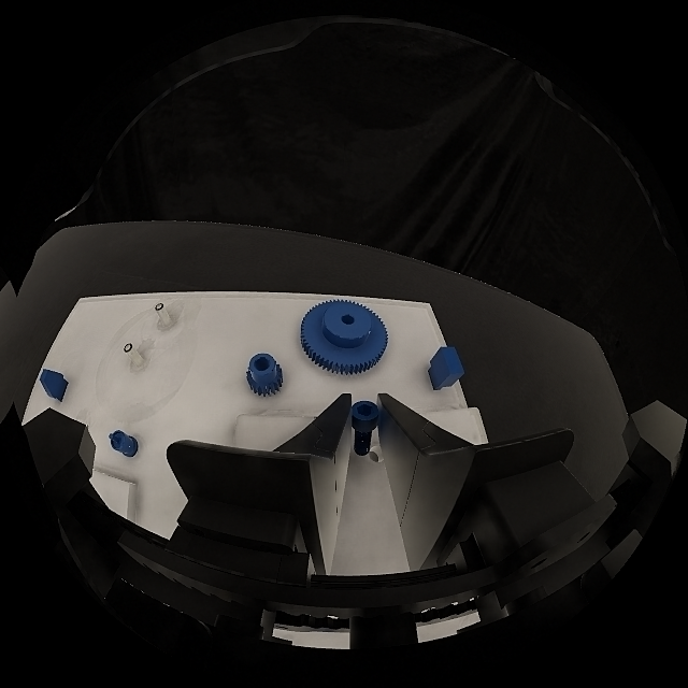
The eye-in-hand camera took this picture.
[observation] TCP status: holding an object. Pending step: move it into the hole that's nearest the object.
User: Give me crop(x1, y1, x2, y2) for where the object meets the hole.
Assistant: crop(290, 390, 400, 500)
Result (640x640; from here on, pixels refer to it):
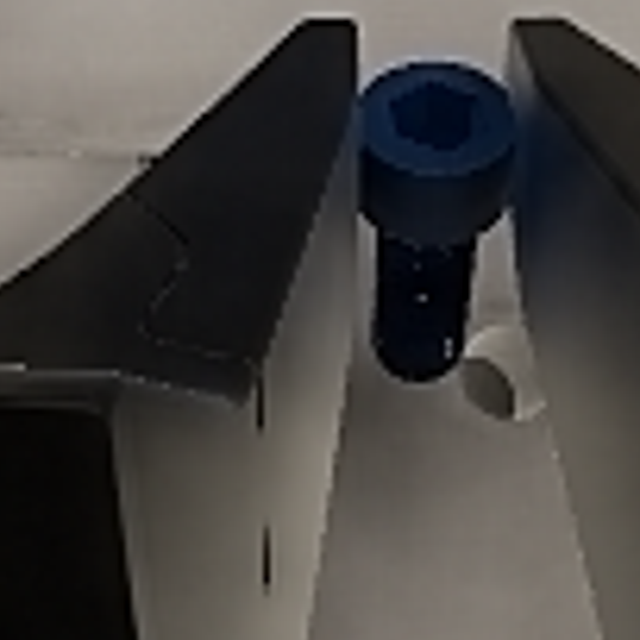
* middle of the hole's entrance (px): [509, 371]
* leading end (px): [418, 345]
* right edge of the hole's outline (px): [557, 370]
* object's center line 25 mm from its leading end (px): [434, 141]
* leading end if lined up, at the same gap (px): [528, 357]
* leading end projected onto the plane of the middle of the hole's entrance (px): [403, 359]
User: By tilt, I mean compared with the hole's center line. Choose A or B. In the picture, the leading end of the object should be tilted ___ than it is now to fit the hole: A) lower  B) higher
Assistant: B
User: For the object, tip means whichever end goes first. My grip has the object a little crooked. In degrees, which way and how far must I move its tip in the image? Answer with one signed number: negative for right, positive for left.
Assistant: 8°
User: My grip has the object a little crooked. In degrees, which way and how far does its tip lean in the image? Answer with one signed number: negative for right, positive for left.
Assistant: -8°
